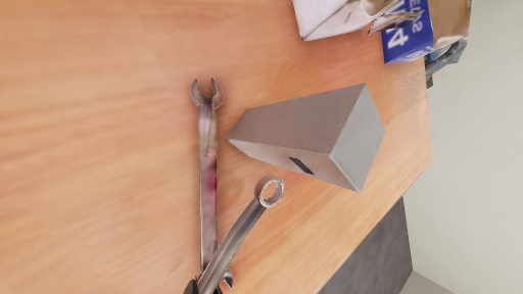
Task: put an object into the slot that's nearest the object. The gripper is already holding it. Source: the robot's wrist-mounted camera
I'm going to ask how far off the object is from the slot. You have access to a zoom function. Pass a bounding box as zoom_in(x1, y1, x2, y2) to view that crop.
zoom_in(170, 70, 370, 270)
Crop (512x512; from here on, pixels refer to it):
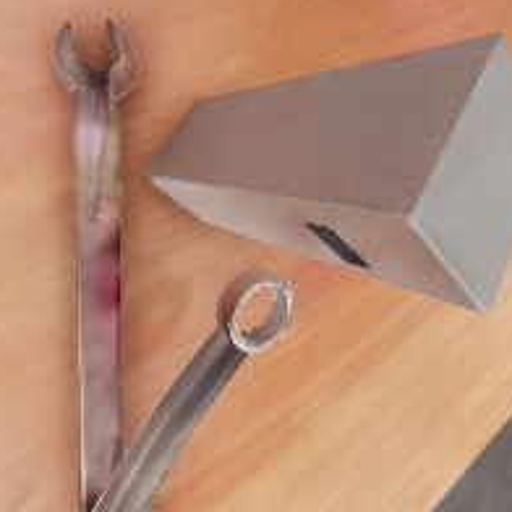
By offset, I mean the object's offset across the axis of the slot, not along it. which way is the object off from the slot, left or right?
left
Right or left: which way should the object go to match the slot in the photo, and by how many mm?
Right, 7.1 mm
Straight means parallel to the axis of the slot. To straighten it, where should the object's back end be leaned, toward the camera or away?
It should be leaned toward the camera.
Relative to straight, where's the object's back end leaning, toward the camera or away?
It's leaning away from the camera.
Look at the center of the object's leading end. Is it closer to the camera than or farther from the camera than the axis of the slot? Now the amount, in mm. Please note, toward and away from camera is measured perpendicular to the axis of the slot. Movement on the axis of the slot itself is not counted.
Closer, 6.9 mm
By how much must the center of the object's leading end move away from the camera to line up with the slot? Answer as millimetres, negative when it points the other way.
6.9
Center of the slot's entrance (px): (338, 246)
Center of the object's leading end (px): (278, 274)
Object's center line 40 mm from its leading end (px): (153, 490)
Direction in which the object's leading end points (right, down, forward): [0.52, -0.84, 0.13]
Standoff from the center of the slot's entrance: 11.5 mm
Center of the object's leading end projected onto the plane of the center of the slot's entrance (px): (309, 219)
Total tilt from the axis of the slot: 6°
